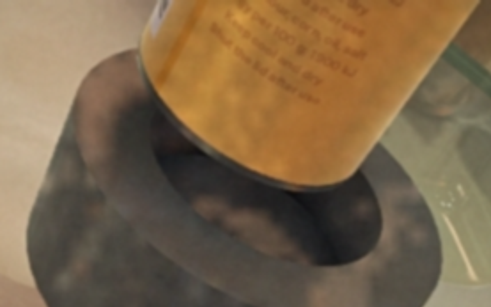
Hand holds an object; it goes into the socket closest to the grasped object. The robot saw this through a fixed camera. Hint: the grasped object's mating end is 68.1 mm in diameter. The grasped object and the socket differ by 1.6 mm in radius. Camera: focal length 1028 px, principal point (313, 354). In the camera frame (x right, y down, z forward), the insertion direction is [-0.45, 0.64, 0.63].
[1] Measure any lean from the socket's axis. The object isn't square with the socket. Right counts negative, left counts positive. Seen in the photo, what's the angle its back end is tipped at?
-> -3°
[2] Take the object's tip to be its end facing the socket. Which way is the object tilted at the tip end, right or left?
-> Left
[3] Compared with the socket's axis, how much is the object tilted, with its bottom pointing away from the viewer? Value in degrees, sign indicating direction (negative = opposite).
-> +1
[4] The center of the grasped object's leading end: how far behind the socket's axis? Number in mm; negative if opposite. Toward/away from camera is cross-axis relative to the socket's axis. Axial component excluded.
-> +6
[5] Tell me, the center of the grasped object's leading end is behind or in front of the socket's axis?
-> behind
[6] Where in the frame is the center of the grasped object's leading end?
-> (251, 102)
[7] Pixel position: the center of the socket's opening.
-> (271, 173)
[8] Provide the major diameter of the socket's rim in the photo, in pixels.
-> 257
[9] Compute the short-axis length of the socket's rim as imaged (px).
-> 136
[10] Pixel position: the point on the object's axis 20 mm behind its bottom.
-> (287, 44)
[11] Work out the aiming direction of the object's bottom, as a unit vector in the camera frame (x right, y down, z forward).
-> [-0.50, 0.60, 0.63]
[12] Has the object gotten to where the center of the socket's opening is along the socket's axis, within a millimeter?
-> no
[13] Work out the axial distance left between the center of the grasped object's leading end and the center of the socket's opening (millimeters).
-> 13
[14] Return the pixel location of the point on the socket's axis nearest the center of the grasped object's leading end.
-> (291, 137)
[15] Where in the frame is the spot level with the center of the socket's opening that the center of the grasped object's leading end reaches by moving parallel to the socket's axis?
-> (233, 138)
